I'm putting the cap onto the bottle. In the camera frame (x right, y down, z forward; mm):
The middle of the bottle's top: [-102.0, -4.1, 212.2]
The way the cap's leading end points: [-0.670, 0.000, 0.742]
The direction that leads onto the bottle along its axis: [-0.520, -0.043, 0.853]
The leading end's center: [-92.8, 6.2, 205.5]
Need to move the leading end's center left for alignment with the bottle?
yes
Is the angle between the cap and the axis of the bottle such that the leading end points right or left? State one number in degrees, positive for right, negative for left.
-11
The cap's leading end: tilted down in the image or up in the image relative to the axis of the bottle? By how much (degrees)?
down, 2°
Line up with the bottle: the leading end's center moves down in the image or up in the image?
up
